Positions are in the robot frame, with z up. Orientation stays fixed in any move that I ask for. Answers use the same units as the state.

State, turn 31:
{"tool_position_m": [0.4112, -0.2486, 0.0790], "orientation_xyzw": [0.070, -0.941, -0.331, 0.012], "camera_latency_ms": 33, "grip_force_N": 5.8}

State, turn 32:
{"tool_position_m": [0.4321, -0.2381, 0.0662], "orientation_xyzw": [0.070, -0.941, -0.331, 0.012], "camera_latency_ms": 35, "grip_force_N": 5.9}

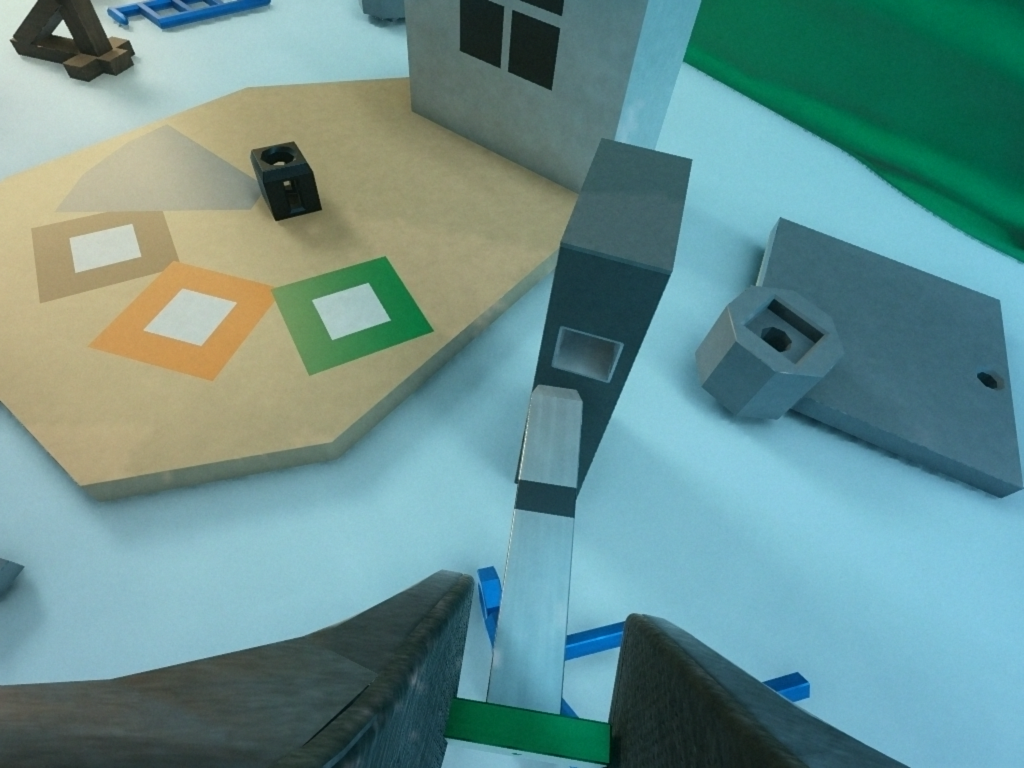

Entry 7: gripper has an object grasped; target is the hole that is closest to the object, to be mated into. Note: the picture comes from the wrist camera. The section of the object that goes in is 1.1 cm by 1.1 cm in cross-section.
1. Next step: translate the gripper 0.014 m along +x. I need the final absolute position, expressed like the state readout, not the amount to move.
[0.4461, -0.2381, 0.0662]
